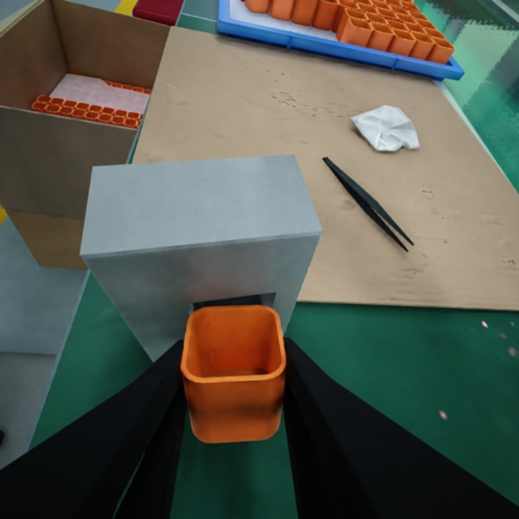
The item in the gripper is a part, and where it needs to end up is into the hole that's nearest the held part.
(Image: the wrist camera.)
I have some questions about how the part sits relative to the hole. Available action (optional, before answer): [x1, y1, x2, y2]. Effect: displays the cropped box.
[100, 260, 300, 460]
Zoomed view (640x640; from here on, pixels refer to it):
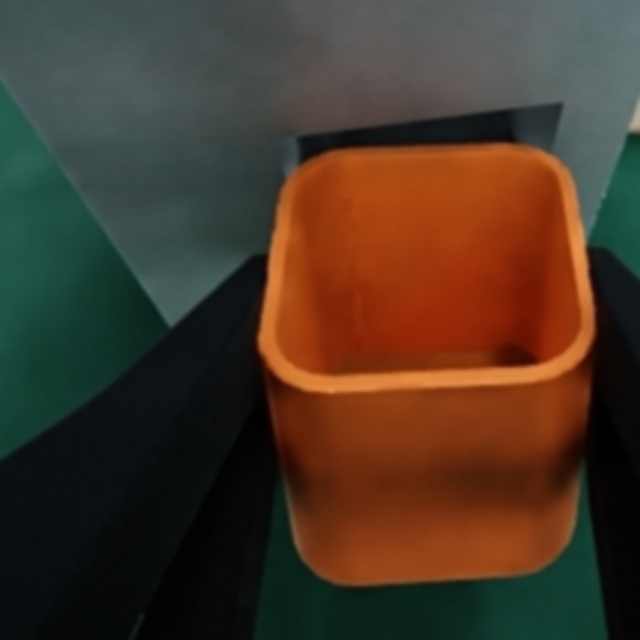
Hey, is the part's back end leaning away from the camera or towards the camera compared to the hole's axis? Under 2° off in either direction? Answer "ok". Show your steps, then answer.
If it were straight, the part would be seen about 70° from end-on
It's seen about 46° from end-on
Its back end leans 70 - 46 = 24° towards the camera, so its leading end points away from the camera
Answer: Towards
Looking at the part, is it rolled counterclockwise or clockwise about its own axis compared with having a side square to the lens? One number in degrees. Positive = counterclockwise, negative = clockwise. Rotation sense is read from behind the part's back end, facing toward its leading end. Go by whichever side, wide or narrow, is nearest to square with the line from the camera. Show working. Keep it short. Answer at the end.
Across its leading end, its midline runs from (324, 255) to (535, 246)
Square to the camera, that would run from (324, 254) to (535, 247)
So it's rolled about 1° counterclockwise
Answer: 1
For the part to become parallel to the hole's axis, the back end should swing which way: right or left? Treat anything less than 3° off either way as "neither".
Right
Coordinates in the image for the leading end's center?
(431, 251)
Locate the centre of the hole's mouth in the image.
(422, 185)
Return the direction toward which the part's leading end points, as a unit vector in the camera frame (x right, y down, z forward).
[-0.07, -0.54, 0.84]
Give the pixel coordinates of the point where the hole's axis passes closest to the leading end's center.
(432, 250)
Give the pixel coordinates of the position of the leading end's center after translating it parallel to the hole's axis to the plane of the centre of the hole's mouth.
(421, 185)
